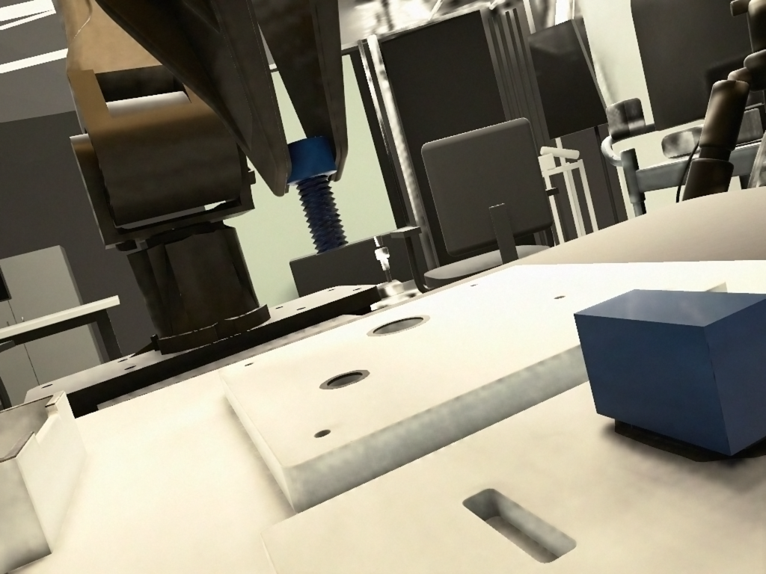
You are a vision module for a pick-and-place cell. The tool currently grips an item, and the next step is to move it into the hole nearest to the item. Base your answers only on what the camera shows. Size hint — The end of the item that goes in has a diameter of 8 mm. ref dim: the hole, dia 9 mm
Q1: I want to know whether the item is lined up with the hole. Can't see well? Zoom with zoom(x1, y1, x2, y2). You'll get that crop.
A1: zoom(120, 60, 520, 460)
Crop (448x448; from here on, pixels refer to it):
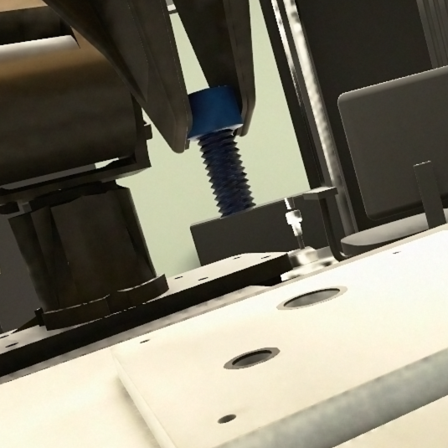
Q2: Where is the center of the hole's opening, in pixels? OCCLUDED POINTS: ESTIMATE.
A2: [251, 358]
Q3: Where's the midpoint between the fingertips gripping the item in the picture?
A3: [218, 127]
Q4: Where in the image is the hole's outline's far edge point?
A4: [250, 352]
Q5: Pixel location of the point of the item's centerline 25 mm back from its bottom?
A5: [202, 95]
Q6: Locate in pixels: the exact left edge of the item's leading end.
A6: [219, 218]
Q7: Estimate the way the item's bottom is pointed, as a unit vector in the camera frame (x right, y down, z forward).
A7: [0.28, 0.95, 0.11]
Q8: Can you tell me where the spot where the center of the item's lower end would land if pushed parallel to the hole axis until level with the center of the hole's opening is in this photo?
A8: [279, 355]
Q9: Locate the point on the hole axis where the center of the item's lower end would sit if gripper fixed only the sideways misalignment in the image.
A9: [211, 220]
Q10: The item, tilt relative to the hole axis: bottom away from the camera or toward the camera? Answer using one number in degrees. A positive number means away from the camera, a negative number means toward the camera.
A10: -0.9
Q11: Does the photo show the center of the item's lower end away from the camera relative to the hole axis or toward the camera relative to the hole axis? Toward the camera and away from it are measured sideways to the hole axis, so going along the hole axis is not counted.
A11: Toward
